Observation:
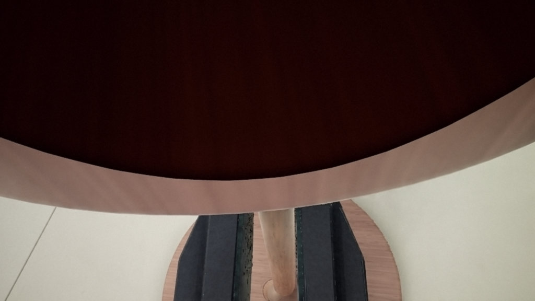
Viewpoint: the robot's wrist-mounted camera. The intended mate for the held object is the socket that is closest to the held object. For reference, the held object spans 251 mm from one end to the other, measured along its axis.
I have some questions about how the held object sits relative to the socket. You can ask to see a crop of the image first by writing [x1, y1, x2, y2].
[240, 201, 340, 301]
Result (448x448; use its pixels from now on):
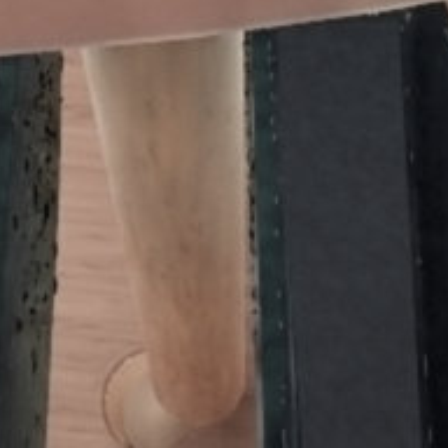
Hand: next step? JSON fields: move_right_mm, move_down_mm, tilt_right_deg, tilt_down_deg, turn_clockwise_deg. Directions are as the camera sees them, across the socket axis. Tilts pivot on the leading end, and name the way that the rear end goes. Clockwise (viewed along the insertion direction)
{"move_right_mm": -8.0, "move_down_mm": 1.1, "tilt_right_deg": -12, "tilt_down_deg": 0, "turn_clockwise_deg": 0}
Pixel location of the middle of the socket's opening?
(149, 399)
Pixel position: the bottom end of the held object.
(198, 378)
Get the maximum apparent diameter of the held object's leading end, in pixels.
96
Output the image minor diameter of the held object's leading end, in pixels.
92
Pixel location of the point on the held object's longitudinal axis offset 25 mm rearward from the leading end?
(193, 335)
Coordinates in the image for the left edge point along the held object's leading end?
(151, 379)
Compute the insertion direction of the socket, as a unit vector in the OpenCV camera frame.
[0.26, 0.47, 0.85]
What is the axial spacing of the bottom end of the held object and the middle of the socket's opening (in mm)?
6
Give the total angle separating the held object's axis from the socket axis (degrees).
11.8
